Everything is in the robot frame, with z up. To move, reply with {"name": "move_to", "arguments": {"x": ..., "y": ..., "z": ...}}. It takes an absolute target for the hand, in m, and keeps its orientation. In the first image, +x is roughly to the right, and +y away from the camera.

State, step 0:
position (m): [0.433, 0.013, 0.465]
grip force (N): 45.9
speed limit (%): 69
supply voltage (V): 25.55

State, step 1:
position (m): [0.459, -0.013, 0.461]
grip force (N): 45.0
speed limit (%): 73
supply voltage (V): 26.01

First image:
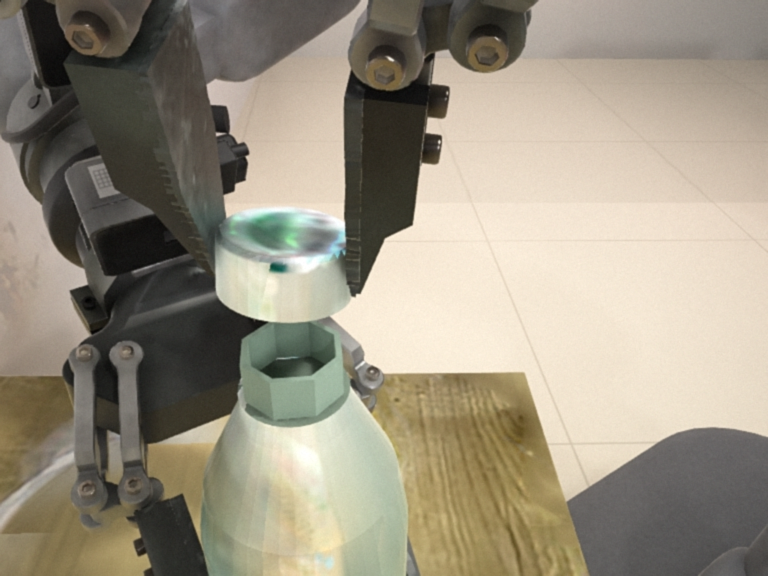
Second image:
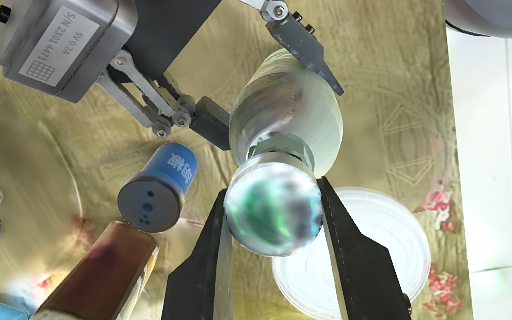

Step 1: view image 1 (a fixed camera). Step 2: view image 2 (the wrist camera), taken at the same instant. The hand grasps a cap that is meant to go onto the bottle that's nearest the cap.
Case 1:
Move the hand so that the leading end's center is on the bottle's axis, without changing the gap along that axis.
{"name": "move_to", "arguments": {"x": 0.459, "y": -0.014, "z": 0.461}}
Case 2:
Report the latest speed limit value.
73%
